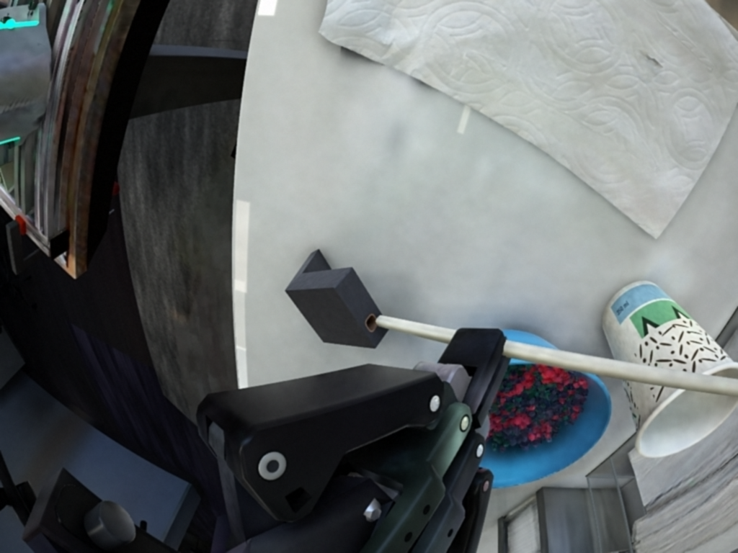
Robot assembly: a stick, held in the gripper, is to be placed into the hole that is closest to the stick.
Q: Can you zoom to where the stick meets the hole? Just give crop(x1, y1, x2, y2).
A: crop(350, 270, 450, 370)
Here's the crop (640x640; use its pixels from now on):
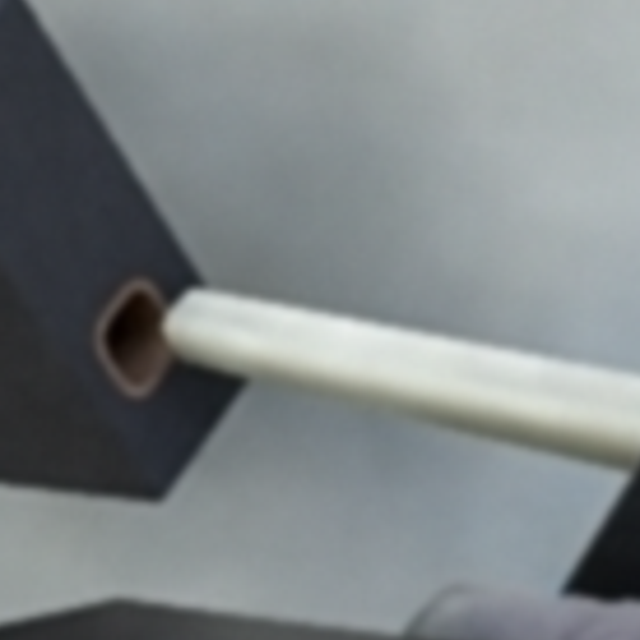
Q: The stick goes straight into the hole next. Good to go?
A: No. Swing the stick's back end 7° toward the top of the picture and 9° away from the viewer, pivoting on its leading end. Move the stick 1.4 mm toward the bottom of the picture and 3.0 mm toward the viewer. Then push it straight in.
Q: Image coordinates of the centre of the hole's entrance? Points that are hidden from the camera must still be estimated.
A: (138, 338)
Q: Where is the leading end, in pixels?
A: (189, 324)
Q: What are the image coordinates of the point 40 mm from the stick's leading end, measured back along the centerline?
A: (514, 398)
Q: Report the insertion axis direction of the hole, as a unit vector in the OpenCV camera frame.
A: [-0.71, 0.06, 0.70]
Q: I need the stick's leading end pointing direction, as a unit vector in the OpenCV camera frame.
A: [-0.57, -0.04, 0.82]
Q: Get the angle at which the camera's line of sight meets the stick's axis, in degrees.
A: 38°
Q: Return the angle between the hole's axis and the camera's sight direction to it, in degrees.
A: 46°
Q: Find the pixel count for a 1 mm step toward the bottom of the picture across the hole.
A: 11.3
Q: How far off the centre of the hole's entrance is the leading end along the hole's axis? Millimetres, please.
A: 3.1 mm
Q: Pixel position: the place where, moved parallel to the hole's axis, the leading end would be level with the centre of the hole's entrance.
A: (163, 323)
